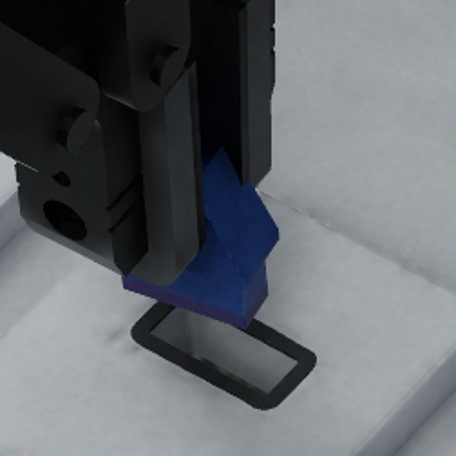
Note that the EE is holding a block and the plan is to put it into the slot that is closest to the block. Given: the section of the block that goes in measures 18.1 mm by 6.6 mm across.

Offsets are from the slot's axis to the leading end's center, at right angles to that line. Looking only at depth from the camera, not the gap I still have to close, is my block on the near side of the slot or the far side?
It's on the far side.
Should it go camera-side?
Yes.
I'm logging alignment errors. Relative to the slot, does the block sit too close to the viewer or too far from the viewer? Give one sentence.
It sits too far from the viewer.
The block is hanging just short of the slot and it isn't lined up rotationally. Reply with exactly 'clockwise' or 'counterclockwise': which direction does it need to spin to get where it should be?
clockwise
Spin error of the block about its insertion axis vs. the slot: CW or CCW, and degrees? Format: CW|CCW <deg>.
CCW 11.0
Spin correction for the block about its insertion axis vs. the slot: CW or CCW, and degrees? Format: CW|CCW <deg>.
CW 11.0
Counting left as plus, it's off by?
2.7 mm
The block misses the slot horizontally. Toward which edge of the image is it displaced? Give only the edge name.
left
